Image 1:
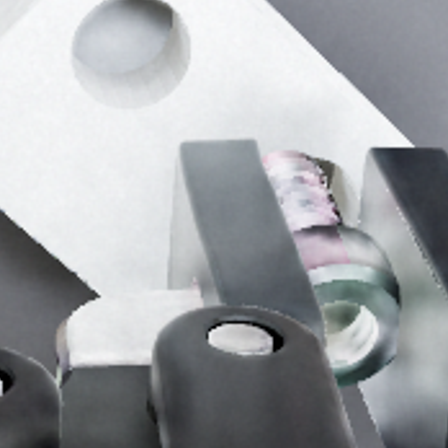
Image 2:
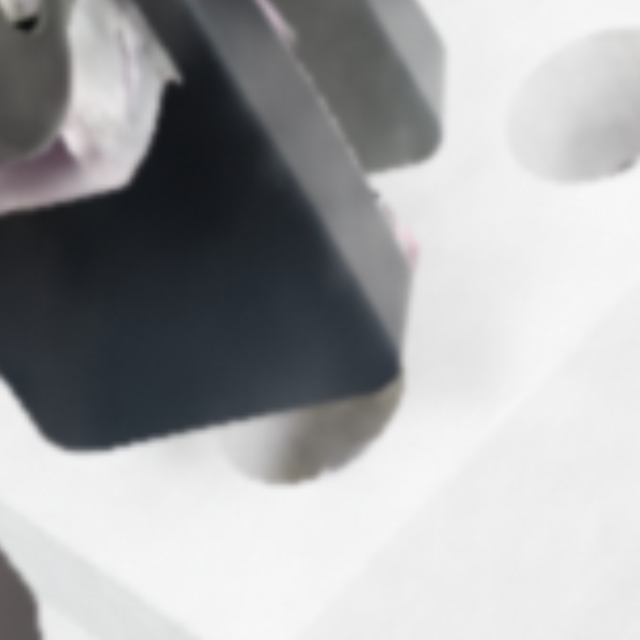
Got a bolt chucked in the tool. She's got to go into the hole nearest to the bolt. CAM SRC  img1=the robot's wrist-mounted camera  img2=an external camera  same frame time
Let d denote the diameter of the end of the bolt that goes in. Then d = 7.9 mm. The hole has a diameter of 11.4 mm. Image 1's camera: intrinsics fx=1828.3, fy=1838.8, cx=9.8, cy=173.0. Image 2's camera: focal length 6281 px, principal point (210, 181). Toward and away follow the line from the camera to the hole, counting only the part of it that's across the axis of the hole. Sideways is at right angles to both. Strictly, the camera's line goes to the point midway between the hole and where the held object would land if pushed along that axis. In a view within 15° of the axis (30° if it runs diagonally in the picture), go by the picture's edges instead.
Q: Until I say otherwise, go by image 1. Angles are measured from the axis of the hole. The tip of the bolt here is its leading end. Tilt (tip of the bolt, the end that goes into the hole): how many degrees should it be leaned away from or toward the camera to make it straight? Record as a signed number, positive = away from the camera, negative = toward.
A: 7°

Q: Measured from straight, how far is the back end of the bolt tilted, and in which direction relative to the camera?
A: 7°, away from the camera

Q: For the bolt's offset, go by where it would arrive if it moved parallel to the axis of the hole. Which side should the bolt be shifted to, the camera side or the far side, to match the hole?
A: The far side, 6 mm.

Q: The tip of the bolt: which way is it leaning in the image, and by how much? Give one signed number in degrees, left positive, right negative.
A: -5°

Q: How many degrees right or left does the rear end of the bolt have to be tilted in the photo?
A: 5° right.

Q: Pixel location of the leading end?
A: (283, 186)

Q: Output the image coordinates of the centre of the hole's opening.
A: (302, 211)

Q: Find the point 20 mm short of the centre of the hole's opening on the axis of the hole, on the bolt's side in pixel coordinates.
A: (353, 301)

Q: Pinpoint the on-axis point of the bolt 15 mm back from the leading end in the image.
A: (315, 276)

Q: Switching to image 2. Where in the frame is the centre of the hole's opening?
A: (310, 402)

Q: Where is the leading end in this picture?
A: (358, 278)

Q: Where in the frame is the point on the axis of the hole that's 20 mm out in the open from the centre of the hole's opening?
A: (165, 182)

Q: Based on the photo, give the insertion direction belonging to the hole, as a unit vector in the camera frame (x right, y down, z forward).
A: [0.40, 0.62, 0.68]

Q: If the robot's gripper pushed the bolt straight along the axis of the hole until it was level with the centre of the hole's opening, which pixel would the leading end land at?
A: (395, 336)

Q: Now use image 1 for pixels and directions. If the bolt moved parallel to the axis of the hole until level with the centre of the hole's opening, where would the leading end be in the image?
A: (271, 165)

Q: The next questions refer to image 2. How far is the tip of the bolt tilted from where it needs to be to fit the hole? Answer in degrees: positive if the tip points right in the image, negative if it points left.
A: +8°

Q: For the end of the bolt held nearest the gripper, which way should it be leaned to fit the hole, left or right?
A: right

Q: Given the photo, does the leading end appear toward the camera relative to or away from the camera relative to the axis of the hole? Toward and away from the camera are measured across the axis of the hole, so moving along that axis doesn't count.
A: Away
